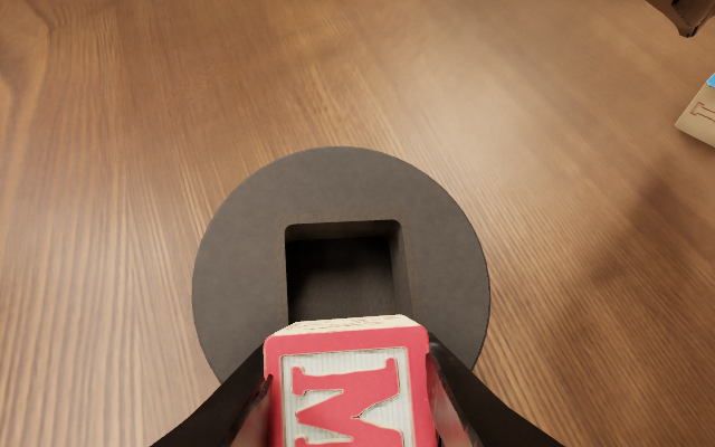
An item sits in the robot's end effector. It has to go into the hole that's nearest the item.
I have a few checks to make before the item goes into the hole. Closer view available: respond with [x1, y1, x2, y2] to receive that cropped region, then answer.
[150, 87, 510, 447]
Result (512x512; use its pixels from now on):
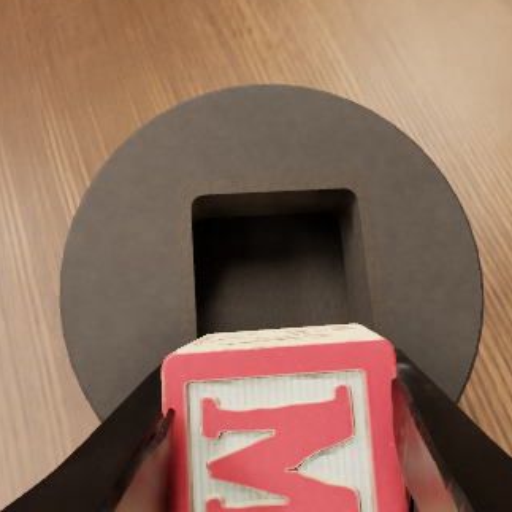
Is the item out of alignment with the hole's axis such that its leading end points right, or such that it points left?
right
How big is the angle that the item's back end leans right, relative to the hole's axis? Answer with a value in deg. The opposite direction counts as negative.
-9
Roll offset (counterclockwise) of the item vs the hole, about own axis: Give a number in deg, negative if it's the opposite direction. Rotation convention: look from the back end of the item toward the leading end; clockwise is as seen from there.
-1
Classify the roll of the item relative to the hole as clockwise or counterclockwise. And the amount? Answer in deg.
clockwise, 1°
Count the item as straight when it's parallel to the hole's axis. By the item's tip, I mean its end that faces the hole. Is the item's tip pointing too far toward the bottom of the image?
No
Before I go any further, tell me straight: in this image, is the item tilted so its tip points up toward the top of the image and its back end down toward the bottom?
Yes
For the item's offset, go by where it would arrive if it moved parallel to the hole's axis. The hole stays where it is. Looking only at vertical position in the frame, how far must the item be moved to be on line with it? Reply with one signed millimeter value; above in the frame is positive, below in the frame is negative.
+26.8 mm
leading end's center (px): [288, 417]
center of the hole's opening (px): [282, 274]
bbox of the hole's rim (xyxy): [190, 187, 378, 373]
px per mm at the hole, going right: 4.9
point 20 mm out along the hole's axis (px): [297, 253]
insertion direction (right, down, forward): [-0.15, 0.31, 0.94]
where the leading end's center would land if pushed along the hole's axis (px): [280, 415]
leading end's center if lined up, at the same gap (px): [290, 263]
